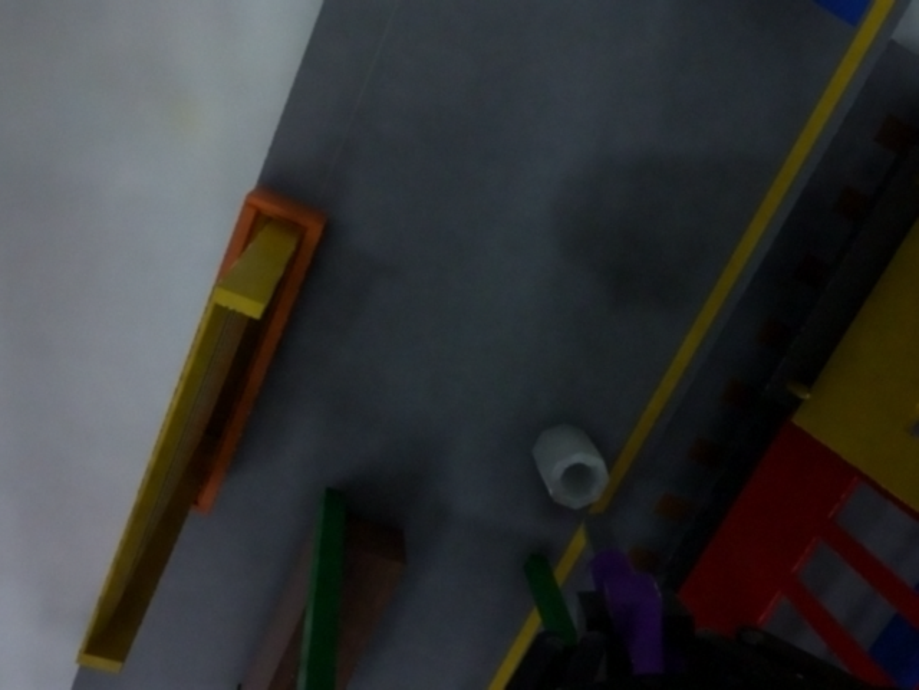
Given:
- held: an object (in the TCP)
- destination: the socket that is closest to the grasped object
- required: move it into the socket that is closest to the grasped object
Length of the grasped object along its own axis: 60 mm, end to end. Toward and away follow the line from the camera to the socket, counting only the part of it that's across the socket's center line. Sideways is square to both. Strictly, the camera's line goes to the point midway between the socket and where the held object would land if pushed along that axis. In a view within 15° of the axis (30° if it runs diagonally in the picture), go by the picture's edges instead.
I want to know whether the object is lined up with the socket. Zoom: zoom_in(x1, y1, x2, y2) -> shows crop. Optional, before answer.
zoom_in(500, 420, 650, 570)
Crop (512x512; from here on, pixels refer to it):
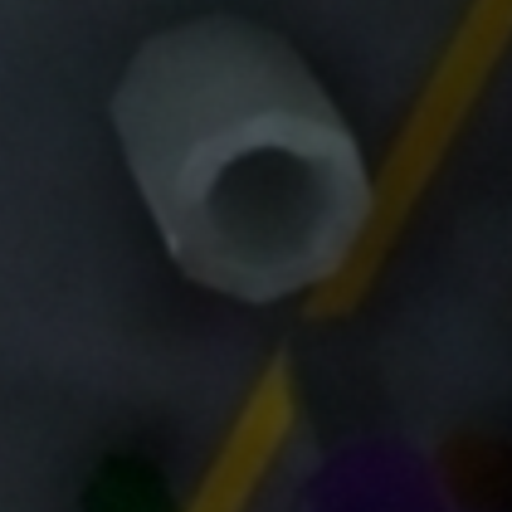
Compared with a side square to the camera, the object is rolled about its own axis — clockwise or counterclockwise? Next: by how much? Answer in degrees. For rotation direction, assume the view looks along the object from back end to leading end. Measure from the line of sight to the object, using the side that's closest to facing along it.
12° clockwise
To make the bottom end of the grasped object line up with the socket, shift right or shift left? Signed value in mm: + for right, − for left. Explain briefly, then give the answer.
Leading end at [318, 339], socket at [268, 208]
Gap along the axis ≈ 24.0 mm
Pushed straight in, it lands at [248, 213]
Its miss has a component of 20.1 px left
Scale that way ≈ 9.34 px/mm
Offset = 20.1 / 9.34 = 2.2 mm
Final answer: 2.2
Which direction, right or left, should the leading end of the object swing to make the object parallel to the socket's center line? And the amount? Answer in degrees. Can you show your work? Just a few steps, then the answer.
Leading end at [318, 339]
20 mm back along its center line: [362, 468]
If it were straight, that would be at [389, 464]
The difference has a component of 24.8 px left
At about 11.21 px/mm, that's 24.8 / 11.21 = 2.2 mm
Its back end leans asin(2.2 / 20) = 6° that way, so its leading end points right
Final answer: 6° left
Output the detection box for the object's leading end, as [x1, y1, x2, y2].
[281, 305, 356, 372]
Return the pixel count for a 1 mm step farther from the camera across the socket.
7.9
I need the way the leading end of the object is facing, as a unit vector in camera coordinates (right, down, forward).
[-0.01, -0.33, 0.94]
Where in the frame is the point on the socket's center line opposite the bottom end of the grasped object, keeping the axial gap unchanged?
[340, 333]
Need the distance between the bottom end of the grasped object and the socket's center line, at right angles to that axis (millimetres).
2.2
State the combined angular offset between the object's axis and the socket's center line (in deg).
7
